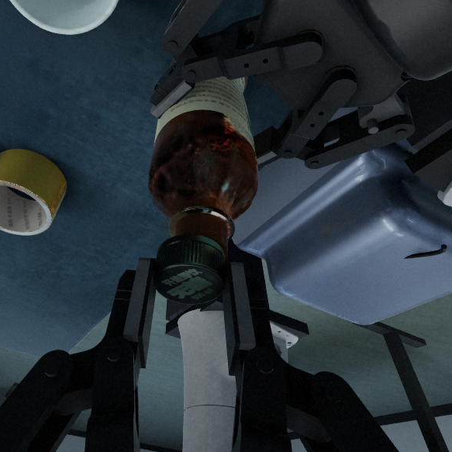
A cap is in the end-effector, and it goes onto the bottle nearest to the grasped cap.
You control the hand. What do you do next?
Tilt the cap's rear end 4.0 degrees away from the viewer, pivoting on its leading end. Shift the cap 4.7 mm to the right and 2.1 mm away from the viewer. Then push it straight on.
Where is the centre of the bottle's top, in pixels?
(200, 253)
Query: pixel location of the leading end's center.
(190, 256)
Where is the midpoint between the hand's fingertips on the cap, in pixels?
(189, 285)
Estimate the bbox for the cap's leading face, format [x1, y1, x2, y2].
[156, 233, 224, 276]
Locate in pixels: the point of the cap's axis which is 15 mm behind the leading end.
(189, 284)
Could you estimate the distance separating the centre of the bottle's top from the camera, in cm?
15.8 cm
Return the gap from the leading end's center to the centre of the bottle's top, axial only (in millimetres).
3.2 mm
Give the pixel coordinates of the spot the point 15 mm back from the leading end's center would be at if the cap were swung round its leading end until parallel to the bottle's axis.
(189, 286)
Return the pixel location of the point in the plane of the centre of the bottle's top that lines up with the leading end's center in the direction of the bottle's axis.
(190, 250)
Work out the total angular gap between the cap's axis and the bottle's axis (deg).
4.0 degrees
